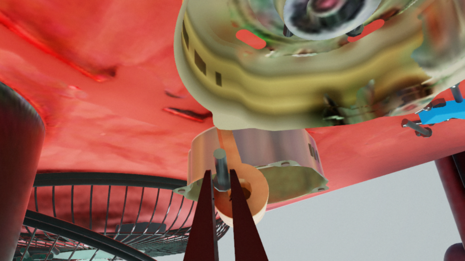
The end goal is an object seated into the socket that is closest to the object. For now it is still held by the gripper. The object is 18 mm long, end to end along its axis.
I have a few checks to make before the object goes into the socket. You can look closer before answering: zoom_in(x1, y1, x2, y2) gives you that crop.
zoom_in(180, 120, 280, 220)
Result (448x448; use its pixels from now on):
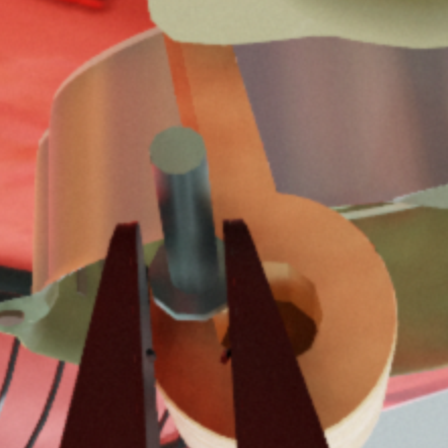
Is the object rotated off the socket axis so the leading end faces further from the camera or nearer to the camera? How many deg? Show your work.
Leading end at [196, 288]
10 mm back along its center line: [186, 216]
If it were straight, that would be at [183, 243]
The difference has a component of 27.1 px further from the camera
At about 15.24 px/mm, that's 27.1 / 15.24 = 1.8 mm
Its rear end leans asin(1.8 / 10) = 10° that way, so its leading end points nearer to the camera
Final answer: Nearer, 10 degrees
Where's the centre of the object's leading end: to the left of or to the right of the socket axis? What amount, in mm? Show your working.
Leading end at [196, 288], socket at [267, 313]
Gap along the axis ≈ 9.3 mm
Pushed straight in, it lands at [206, 323]
Its miss has a component of 61.6 px to the left
Scale that way ≈ 13.38 px/mm
Offset = 61.6 / 13.38 = 4.6 mm
Final answer: Left, 4.6 mm
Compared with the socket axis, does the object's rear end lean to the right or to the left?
Right
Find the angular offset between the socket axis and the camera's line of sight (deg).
15 degrees
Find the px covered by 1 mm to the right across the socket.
13.4
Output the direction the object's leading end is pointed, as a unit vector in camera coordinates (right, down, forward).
[0.04, 0.60, 0.80]
